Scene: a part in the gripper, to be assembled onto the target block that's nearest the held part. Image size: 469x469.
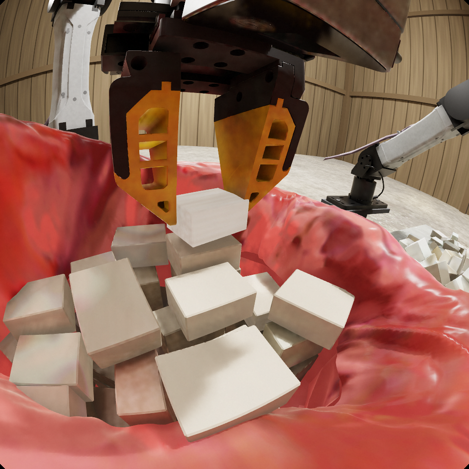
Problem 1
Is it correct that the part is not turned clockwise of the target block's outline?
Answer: Yes

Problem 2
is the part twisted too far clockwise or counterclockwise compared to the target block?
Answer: counterclockwise

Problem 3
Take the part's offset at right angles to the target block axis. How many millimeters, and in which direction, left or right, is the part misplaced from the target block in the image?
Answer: 2 mm, right

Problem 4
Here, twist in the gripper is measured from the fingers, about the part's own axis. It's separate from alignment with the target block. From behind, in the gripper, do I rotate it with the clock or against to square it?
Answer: with

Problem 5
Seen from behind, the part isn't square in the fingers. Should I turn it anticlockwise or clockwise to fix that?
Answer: clockwise

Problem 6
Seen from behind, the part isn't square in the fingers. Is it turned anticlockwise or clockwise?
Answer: anticlockwise
